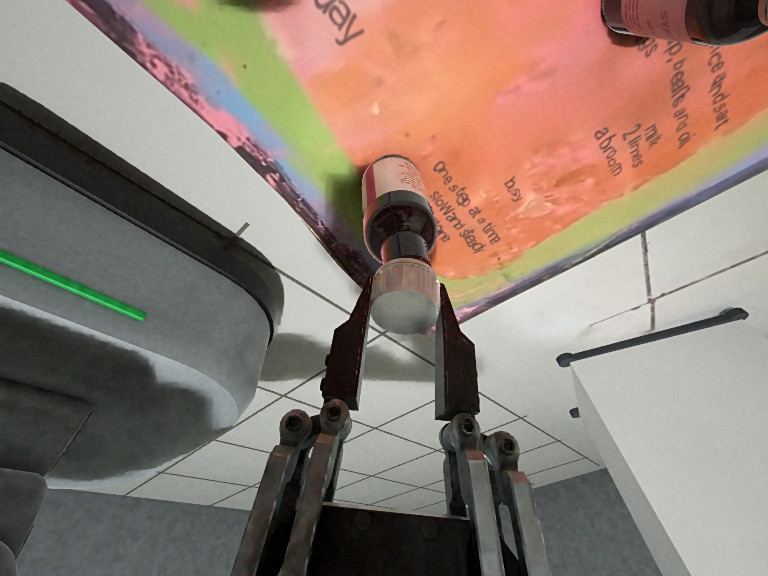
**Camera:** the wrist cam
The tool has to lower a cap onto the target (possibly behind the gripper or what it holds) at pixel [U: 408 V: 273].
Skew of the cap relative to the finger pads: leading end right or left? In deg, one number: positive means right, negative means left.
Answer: 1

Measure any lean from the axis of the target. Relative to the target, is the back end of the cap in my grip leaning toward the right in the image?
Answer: No
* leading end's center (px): (405, 282)
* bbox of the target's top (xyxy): [384, 254, 432, 290]
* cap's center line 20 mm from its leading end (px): (404, 312)
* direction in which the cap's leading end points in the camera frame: [0.09, -0.71, 0.70]
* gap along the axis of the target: 0.59 cm
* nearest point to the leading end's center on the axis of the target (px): (409, 281)
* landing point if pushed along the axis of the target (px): (404, 274)
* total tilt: 9°
